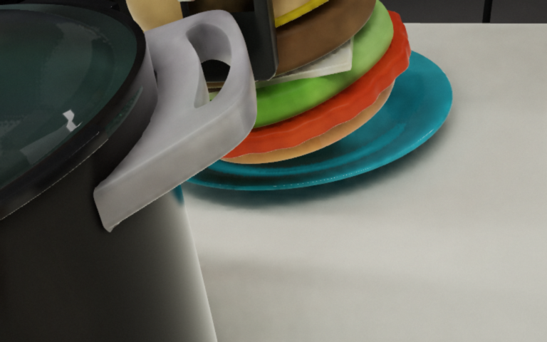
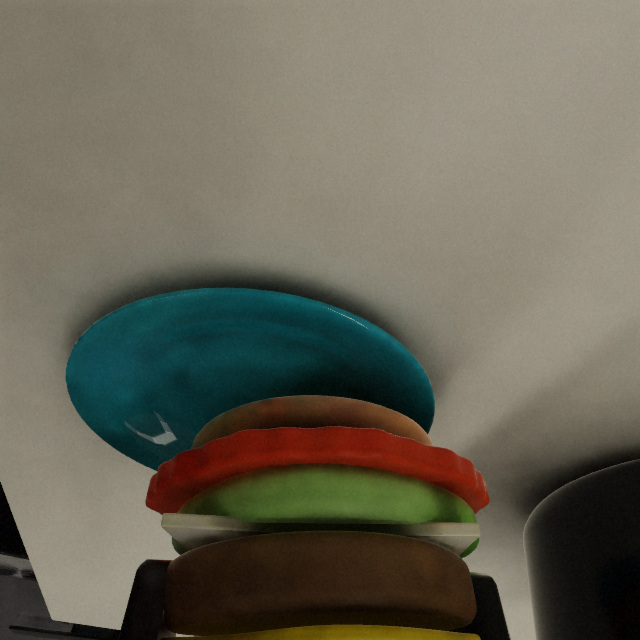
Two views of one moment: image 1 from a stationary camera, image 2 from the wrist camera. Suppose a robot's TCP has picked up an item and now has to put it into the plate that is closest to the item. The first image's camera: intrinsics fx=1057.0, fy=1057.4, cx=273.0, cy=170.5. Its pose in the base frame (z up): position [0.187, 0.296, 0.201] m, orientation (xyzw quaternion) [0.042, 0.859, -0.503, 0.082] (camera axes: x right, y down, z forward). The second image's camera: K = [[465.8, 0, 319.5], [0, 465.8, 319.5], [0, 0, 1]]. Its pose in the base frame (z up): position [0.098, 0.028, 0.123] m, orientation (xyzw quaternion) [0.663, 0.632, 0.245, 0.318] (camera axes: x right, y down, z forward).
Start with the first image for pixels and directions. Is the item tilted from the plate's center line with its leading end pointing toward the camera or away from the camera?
Away
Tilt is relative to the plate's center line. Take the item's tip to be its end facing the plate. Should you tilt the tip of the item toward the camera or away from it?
toward
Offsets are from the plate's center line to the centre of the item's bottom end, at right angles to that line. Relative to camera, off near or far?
Near
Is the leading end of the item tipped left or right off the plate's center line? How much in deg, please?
7° right
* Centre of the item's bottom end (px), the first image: (294, 108)
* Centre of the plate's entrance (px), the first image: (296, 108)
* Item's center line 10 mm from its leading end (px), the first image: (285, 79)
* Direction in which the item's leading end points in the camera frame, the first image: [0.30, 0.80, 0.53]
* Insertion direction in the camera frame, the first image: [0.18, 0.86, 0.48]
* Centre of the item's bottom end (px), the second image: (312, 444)
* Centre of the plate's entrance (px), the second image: (257, 417)
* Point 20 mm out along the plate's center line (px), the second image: (243, 487)
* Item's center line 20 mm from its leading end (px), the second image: (312, 525)
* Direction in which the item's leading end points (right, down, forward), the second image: [-0.01, -0.80, 0.59]
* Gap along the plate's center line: 8.0 mm
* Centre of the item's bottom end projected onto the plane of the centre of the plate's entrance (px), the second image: (315, 417)
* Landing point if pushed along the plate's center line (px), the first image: (299, 131)
